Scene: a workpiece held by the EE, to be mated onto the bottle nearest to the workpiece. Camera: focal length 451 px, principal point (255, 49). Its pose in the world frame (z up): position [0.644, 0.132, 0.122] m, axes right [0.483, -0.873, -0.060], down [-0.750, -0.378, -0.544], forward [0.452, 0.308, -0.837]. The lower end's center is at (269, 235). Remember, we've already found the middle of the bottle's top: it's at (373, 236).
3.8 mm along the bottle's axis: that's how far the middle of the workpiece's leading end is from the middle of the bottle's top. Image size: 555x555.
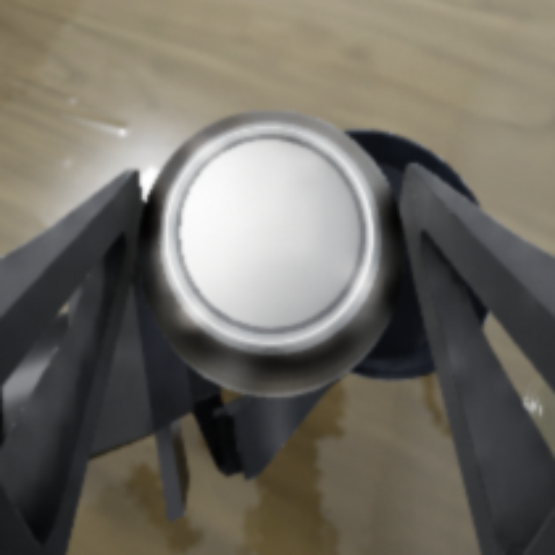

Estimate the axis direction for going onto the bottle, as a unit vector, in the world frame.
[0.00, 0.00, -1.00]

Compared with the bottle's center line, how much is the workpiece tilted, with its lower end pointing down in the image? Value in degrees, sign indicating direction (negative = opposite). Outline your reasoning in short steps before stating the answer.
Lower end at (269, 235)
10 mm back along its center line: (269, 225)
If it were straight, that would be at (268, 226)
The difference has a component of 0.8 px up in the image
At about 4.55 px/mm, that's 0.8 / 4.55 = 0.2 mm
Its back end leans asin(0.2 / 10) = 1° that way, so its lower end points down in the image
Final answer: 1

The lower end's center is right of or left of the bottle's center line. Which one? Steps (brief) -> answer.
Lower end at (269, 235), bottle at (373, 236)
Gap along the axis ≈ 3.8 mm
Pushed straight on, it lands at (270, 238)
Its miss has a component of 103.0 px left
Scale that way ≈ 3.94 px/mm
Offset = 103.0 / 3.94 = 26.1 mm
Final answer: left

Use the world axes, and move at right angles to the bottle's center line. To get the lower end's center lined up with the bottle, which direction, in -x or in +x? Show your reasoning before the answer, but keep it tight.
Move right ≈ 26.1 mm, along [0.48, -0.87, 0.00]
Move down in the image ≈ 0.0 mm, along [-0.87, -0.48, 0.00]
x: 26.1 × 0.48 + 0.0 × -0.87 = 12.5 mm
Final answer: +x

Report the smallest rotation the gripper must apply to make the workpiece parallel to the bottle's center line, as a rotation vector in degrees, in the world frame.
[-1, -1, 0]
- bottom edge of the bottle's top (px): (393, 382)
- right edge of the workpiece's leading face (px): (399, 234)
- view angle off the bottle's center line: 15°
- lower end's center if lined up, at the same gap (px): (375, 233)
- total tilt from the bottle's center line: 2°
